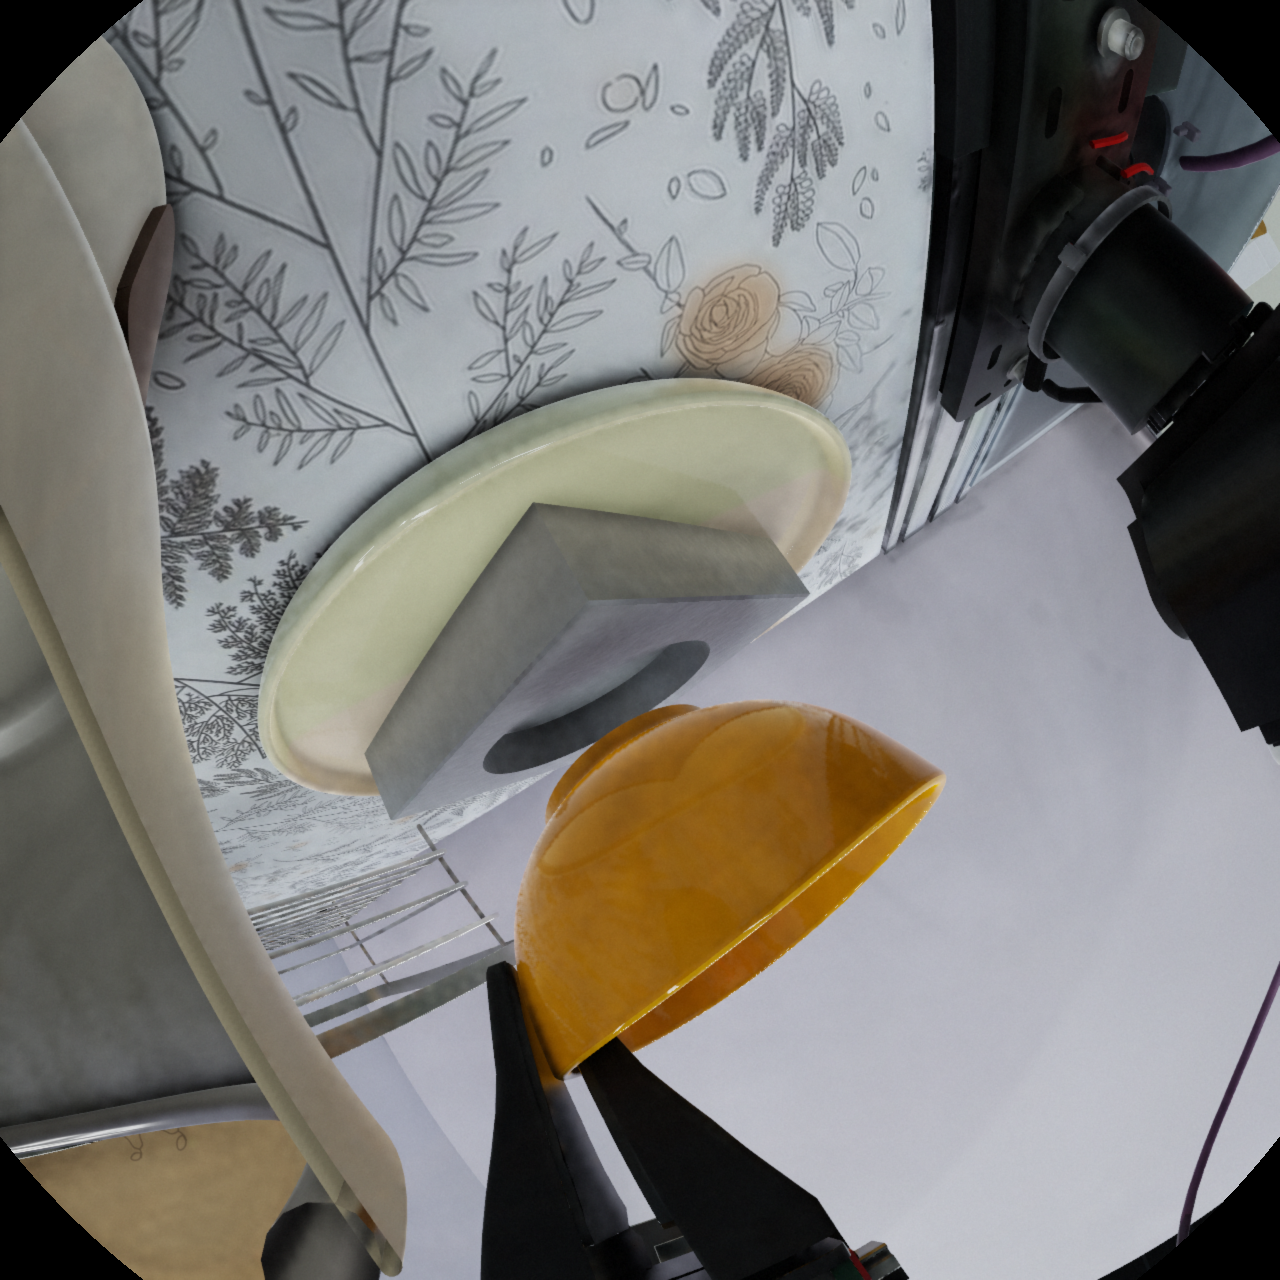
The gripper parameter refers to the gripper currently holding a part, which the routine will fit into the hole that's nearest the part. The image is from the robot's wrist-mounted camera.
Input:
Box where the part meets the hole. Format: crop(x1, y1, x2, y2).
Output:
crop(180, 310, 940, 1070)
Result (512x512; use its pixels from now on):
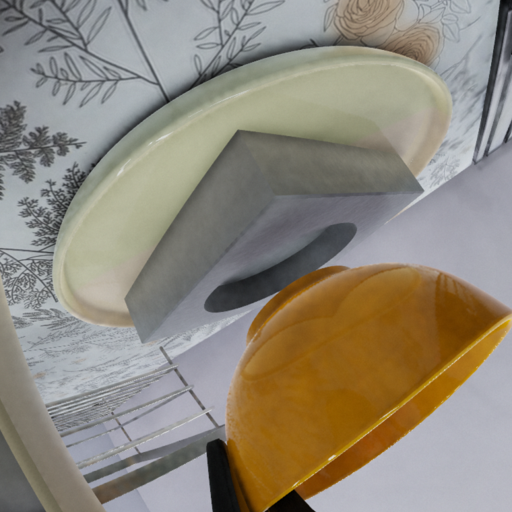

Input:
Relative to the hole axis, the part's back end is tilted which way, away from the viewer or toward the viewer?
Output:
Toward

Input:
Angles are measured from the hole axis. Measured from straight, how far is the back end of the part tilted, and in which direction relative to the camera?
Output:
21°, toward the camera

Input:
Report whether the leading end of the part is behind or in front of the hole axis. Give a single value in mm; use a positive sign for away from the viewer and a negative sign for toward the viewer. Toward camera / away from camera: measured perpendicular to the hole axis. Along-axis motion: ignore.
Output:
-30
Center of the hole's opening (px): (283, 271)
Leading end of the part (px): (305, 315)
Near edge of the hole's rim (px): (271, 250)
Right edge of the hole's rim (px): (356, 230)
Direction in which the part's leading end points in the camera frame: [-0.55, -0.58, 0.60]
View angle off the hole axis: 77°
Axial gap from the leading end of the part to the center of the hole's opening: 27 mm
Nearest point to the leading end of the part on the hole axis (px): (309, 319)
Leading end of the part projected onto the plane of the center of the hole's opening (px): (273, 258)
